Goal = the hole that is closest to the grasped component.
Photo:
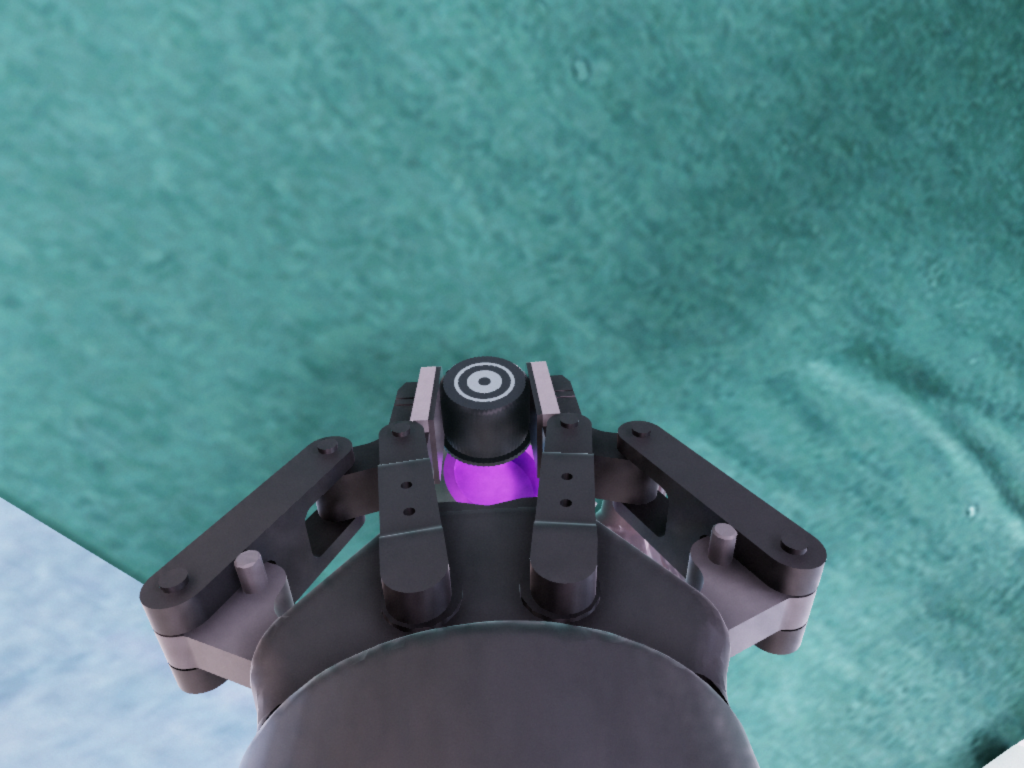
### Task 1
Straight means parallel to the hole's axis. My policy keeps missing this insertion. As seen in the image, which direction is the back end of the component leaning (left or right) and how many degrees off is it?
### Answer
Left, 14.3 degrees
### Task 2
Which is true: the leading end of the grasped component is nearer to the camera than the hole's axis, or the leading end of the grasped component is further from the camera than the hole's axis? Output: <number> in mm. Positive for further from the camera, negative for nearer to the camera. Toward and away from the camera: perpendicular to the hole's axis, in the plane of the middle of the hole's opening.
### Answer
-3.2
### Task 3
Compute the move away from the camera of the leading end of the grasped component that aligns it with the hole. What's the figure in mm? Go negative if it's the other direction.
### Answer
3.2
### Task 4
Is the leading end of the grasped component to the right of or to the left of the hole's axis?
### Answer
left
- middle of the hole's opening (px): (498, 473)
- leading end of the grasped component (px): (486, 431)
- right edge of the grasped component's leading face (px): (532, 438)
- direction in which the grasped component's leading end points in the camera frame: [0.00, 0.76, 0.65]
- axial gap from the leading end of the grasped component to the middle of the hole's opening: 24.7 mm
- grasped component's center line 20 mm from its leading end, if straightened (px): (499, 392)
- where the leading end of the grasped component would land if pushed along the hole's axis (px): (473, 472)
